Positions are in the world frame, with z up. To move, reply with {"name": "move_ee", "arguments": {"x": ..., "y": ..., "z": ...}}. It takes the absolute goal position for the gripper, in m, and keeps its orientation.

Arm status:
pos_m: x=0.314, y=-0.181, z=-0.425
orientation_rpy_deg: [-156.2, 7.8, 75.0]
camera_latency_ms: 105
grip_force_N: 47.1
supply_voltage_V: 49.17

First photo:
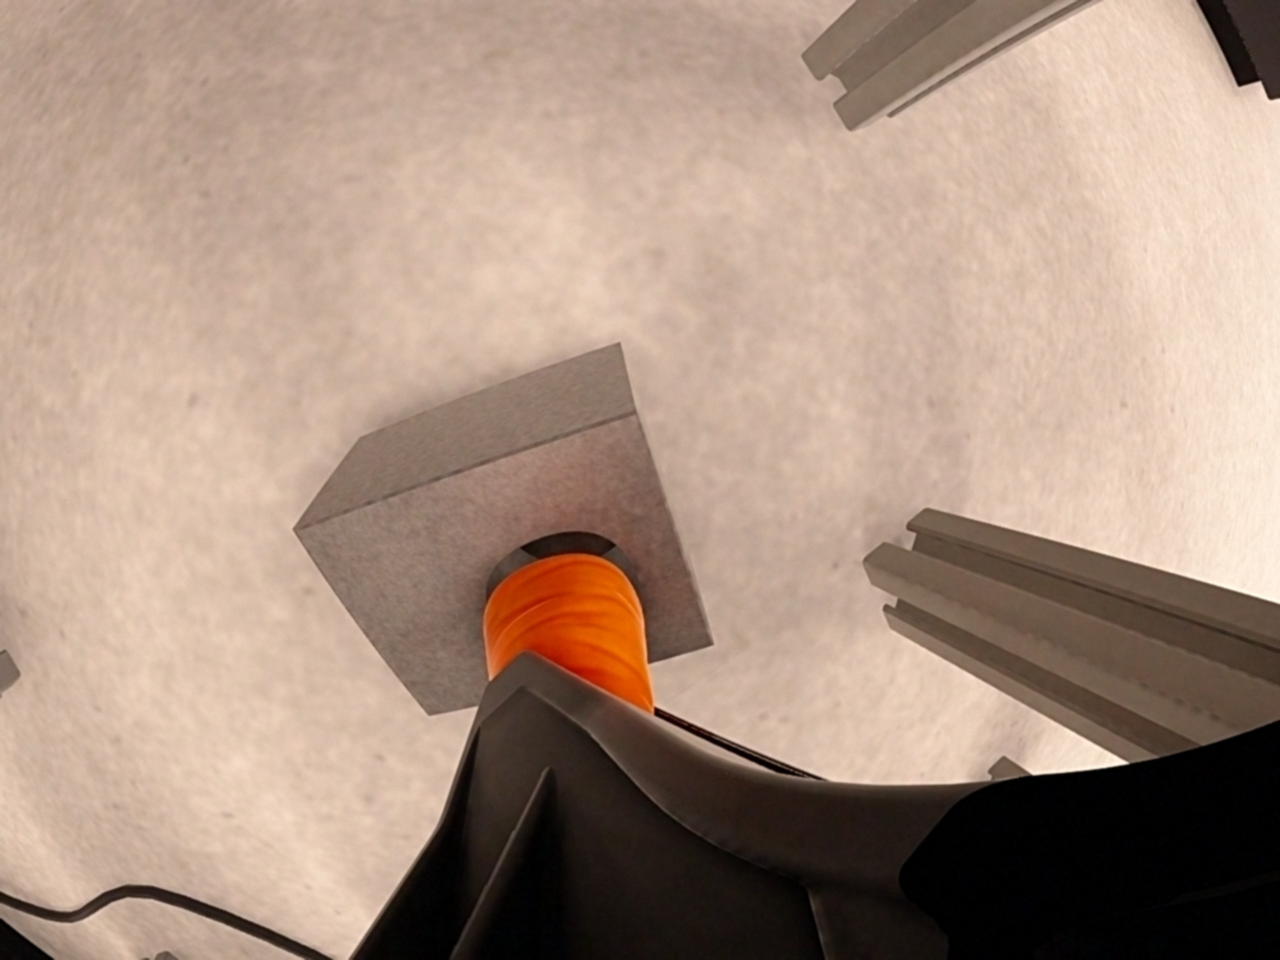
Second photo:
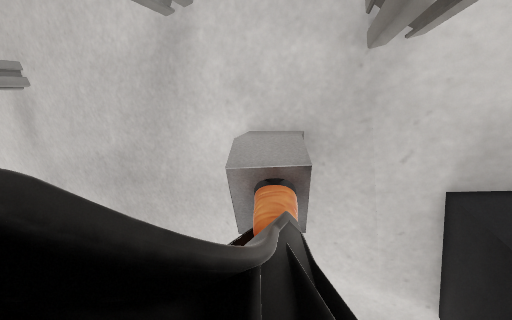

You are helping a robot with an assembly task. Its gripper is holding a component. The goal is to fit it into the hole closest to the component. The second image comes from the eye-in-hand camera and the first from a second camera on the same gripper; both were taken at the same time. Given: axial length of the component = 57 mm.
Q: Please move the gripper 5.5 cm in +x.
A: {"name": "move_ee", "arguments": {"x": 0.369, "y": -0.181, "z": -0.425}}
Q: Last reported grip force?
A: 47.1 N
